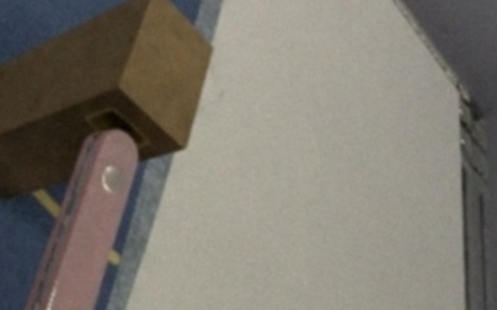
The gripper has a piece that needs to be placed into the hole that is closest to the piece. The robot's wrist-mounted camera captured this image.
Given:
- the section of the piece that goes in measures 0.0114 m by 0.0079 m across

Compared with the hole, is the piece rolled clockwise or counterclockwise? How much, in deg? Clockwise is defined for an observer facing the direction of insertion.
2.1 deg clockwise
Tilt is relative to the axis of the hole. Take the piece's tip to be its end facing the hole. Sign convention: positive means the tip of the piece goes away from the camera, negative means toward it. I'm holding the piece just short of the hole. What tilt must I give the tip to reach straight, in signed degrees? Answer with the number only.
8.7
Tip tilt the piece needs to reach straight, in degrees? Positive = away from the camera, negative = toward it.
+8.7°
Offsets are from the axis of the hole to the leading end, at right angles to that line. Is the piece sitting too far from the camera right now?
No
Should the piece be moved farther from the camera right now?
Yes
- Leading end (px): (116, 135)
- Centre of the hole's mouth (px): (117, 130)
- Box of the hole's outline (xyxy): [87, 109, 147, 149]
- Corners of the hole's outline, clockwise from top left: (87, 119), (113, 109), (147, 141), (121, 149)
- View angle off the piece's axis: 64.6 deg
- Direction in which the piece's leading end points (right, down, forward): [0.31, -0.82, 0.48]
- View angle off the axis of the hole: 55.4 deg
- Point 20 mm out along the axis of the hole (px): (92, 202)
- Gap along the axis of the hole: 4.6 mm
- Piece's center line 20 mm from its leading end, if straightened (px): (90, 210)
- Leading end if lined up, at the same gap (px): (111, 145)
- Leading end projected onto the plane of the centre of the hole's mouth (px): (122, 119)
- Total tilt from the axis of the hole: 8.8 deg
